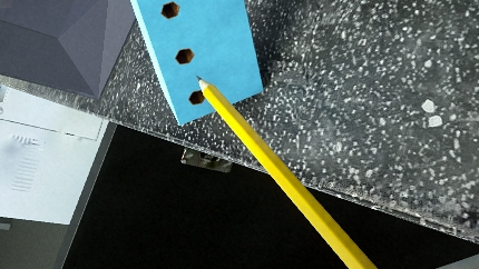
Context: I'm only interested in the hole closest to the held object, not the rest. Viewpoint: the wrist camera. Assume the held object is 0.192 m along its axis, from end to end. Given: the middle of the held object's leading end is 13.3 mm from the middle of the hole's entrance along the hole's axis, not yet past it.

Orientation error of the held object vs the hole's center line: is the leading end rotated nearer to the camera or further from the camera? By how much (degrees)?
1° further

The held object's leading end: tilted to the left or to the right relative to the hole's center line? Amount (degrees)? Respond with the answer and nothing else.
7° left

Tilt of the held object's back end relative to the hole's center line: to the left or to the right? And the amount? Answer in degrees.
7° right

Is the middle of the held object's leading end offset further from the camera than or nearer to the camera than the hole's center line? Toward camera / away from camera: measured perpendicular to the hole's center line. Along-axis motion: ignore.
Further

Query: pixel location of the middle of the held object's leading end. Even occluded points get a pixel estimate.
[196, 76]

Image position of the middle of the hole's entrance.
[184, 56]

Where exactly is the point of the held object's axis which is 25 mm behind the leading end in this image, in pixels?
[219, 102]

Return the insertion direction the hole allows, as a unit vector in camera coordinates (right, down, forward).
[-0.42, -0.51, 0.75]

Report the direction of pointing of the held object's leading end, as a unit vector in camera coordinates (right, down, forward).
[-0.52, -0.44, 0.73]

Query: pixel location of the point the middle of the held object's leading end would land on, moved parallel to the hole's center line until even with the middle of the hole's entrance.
[188, 61]

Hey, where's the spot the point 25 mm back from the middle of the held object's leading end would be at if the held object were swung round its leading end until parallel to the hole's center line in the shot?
[214, 106]
